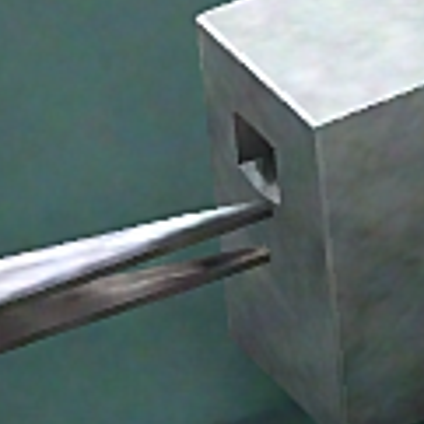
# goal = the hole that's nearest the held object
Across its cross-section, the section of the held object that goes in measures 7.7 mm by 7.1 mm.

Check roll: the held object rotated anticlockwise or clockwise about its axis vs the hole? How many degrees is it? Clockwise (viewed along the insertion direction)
Clockwise, 6°
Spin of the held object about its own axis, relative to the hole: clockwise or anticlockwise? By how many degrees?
Clockwise, 6°
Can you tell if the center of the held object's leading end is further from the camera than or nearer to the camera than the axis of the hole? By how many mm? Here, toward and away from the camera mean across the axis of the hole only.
Nearer, 2.0 mm
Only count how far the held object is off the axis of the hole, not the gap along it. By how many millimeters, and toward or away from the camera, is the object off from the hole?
2.0 mm toward the camera.
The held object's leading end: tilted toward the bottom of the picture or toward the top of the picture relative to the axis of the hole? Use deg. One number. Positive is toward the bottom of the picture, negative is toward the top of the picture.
5
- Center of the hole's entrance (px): [256, 159]
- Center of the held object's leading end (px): [268, 230]
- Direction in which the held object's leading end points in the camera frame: [0.92, -0.26, 0.28]
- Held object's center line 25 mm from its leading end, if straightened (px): [48, 316]
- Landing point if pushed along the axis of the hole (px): [289, 222]
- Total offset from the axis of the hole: 7.3 mm
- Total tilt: 5°
